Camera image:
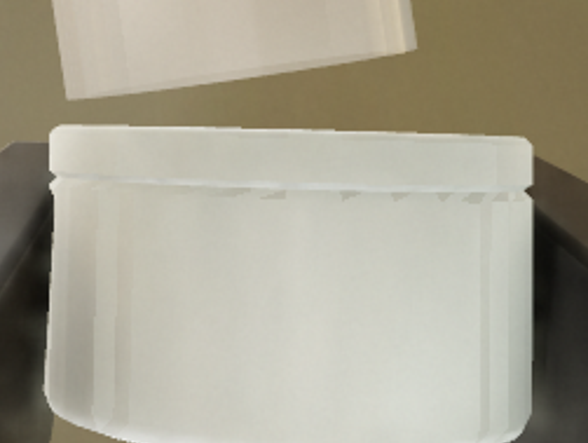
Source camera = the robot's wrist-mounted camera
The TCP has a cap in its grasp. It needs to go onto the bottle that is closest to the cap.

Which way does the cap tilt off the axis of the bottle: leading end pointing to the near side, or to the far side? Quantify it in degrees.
4 degrees to the far side
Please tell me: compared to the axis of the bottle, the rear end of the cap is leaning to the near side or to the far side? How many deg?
4 degrees to the near side
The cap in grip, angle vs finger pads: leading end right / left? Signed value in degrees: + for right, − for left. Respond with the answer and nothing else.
0
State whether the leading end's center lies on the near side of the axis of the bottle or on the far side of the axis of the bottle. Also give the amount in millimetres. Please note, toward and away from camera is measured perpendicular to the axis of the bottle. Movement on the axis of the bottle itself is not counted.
Unclear from this view: somewhere between 17.0 mm to the near side and 9.0 mm to the far side. A closer look or another angle would help.
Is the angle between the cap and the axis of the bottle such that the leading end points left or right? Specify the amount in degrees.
9 degrees right
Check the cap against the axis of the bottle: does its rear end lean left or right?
left
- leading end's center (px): (286, 132)
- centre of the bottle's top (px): (240, 74)
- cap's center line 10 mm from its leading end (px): (283, 279)
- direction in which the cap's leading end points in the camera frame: [0.03, -1.00, 0.08]
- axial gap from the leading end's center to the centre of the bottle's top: 4.3 mm
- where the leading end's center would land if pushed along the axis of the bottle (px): (277, 70)
